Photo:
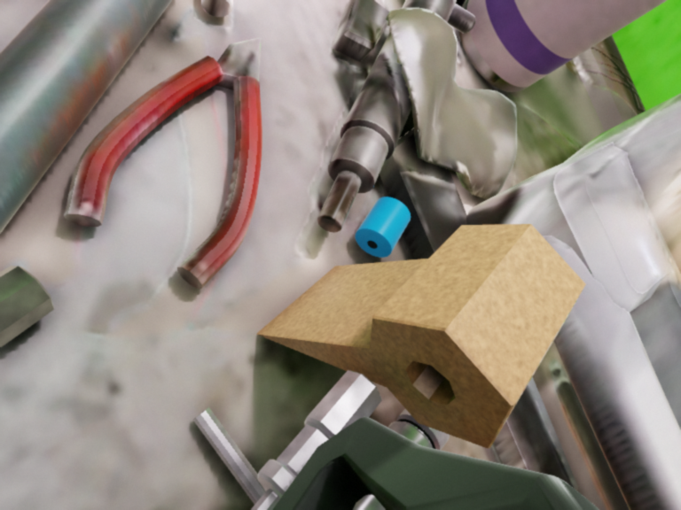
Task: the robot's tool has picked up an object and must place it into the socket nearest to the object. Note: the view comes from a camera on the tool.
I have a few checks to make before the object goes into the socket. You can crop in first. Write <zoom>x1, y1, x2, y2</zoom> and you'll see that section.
<zoom>180, 210, 480, 510</zoom>
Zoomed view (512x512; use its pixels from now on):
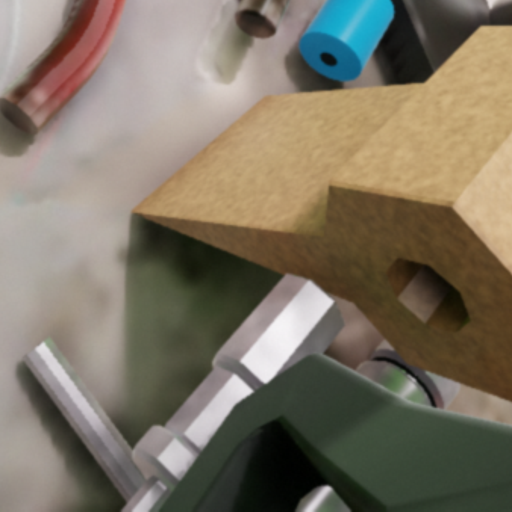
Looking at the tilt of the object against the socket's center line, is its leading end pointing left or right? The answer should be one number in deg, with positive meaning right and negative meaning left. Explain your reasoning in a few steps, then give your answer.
Leading end at (314, 301)
30 mm back along its center line: (181, 462)
If it were straight, that would be at (177, 458)
The difference has a component of 5.9 px right
At about 7.79 px/mm, that's 5.9 / 7.79 = 0.8 mm
Its back end leans asin(0.8 / 30) = 2° that way, so its leading end points left
So: -2
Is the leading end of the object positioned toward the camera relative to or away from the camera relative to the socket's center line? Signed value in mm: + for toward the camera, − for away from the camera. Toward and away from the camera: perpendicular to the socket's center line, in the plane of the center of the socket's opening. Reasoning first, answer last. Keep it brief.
Leading end at (314, 301), socket at (426, 295)
Gap along the axis ≈ 5.4 mm
Pushed straight in, it lands at (335, 277)
Its miss has a component of 46.2 px away from the camera
Scale that way ≈ 3.3 px/mm
Offset = 46.2 / 3.3 = 14.0 mm
So: -14.0
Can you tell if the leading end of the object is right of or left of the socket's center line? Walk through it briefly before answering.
Leading end at (314, 301), socket at (426, 295)
Gap along the axis ≈ 5.4 mm
Pushed straight in, it lands at (335, 277)
Its miss has a component of 82.0 px left
Scale that way ≈ 6.99 px/mm
Offset = 82.0 / 6.99 = 11.7 mm
So: left
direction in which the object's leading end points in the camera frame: [0.61, -0.55, 0.57]
